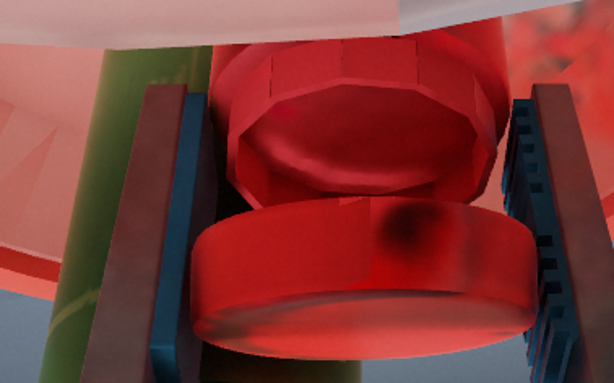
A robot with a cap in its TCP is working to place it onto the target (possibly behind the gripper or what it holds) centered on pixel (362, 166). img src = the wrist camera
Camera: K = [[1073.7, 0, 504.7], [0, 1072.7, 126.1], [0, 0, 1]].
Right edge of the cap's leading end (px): x=534, y=243
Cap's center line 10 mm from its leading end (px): x=367, y=317
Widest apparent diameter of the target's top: 269 px
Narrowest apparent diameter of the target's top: 160 px
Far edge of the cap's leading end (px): x=367, y=287
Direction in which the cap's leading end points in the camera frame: [-0.05, -0.93, 0.37]
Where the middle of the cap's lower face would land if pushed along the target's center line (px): x=366, y=151
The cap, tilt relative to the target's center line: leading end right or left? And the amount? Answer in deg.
Left, 0.1 degrees
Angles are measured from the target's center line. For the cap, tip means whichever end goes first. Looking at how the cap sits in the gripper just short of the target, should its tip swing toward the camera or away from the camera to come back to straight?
Its tip should swing 16.5° away from the camera.
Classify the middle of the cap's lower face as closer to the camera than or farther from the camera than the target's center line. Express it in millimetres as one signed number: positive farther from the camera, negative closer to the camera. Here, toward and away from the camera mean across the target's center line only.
-3.7
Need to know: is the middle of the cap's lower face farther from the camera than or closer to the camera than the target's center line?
Closer
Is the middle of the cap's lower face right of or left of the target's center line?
Right
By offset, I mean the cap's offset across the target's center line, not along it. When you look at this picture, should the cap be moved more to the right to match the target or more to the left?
left
